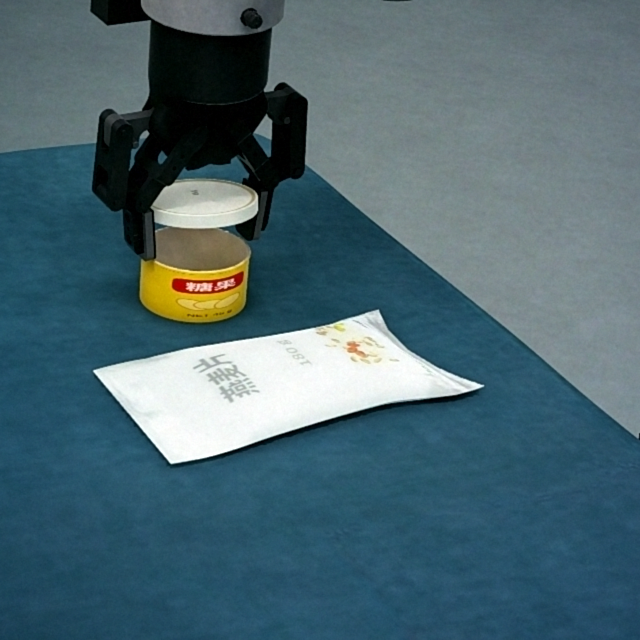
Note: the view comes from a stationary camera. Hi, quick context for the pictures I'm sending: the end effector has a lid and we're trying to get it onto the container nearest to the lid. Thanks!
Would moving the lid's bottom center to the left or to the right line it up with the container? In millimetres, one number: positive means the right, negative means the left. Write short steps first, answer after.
Bottom at (199, 209), container at (195, 247)
Gap along the axis ≈ 27.9 mm
Pushed straight on, it lands at (197, 248)
Its miss has a component of 1.3 px to the right
Scale that way ≈ 1.53 px/mm
Offset = 1.3 / 1.53 = 0.8 mm
=> -0.8

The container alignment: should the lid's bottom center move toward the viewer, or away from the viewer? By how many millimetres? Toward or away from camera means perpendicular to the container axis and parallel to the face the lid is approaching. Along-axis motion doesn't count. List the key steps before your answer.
Bottom at (199, 209), container at (195, 247)
Gap along the axis ≈ 27.9 mm
Pushed straight on, it lands at (197, 248)
Its miss has a component of 0.4 px toward the viewer
Scale that way ≈ 0.66 px/mm
Offset = 0.4 / 0.66 = 0.6 mm
=> 0.6 mm away

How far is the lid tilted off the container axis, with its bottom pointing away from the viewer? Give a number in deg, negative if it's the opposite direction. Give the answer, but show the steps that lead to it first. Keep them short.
Bottom at (199, 209)
10 mm back along its center line: (199, 194)
If it were straight, that would be at (200, 195)
The difference has a component of 0.6 px away from the viewer
At about 0.63 px/mm, that's 0.6 / 0.63 = 1.0 mm
Its tail end leans asin(1.0 / 10) = 6° that way, so its bottom points toward the viewer
=> -6

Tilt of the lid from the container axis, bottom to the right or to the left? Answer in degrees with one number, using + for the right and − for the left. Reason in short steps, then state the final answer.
Bottom at (199, 209)
10 mm back along its center line: (199, 194)
If it were straight, that would be at (200, 195)
The difference has a component of 1.1 px to the left
At about 1.55 px/mm, that's 1.1 / 1.55 = 0.7 mm
Its tail end leans asin(0.7 / 10) = 4° that way, so its bottom points to the right
=> 4

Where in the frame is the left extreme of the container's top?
(140, 244)

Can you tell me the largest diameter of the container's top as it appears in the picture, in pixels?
110

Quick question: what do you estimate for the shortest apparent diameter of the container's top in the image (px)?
47
